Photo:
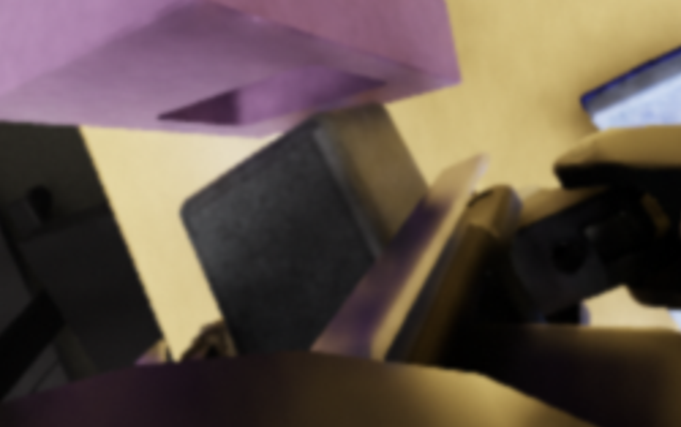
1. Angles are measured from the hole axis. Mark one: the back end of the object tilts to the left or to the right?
right
